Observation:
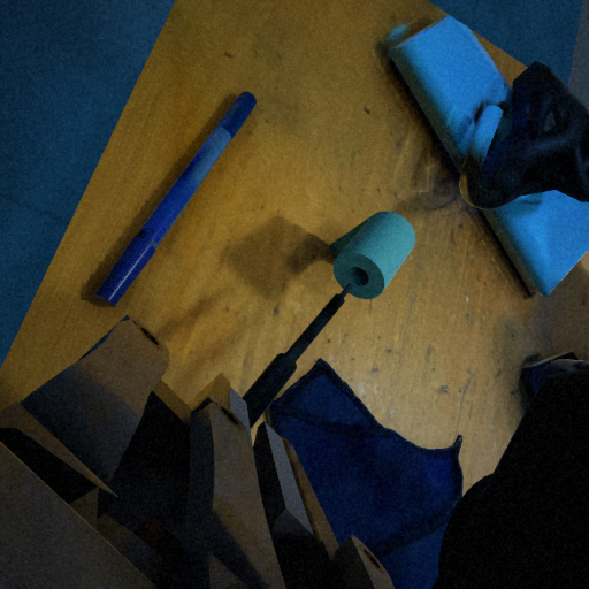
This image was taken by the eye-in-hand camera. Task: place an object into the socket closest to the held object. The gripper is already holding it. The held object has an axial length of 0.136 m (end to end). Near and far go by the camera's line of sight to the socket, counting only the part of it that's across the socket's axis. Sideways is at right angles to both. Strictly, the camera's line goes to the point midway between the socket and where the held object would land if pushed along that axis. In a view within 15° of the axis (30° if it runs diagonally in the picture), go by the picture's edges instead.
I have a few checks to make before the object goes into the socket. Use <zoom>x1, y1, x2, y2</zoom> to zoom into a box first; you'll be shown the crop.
<zoom>290, 210, 410, 330</zoom>
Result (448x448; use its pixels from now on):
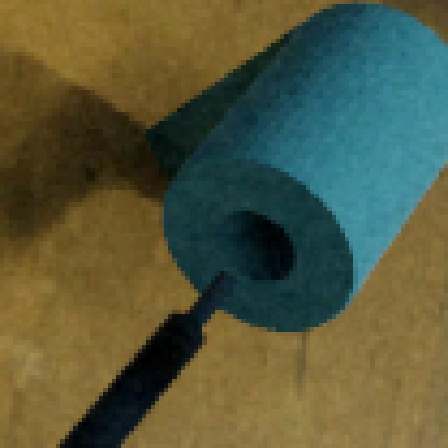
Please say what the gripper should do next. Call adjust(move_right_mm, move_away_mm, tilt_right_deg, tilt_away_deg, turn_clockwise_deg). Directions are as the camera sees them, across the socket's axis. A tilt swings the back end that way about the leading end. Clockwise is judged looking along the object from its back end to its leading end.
adjust(0.3, -0.2, 1, -1, 0)
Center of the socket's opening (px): (255, 246)
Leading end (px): (226, 280)
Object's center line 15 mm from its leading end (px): (158, 365)
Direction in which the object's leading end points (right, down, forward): [0.53, -0.58, 0.62]
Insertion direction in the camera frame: [0.51, -0.59, 0.63]
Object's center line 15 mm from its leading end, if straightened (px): (161, 366)
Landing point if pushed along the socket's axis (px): (253, 246)
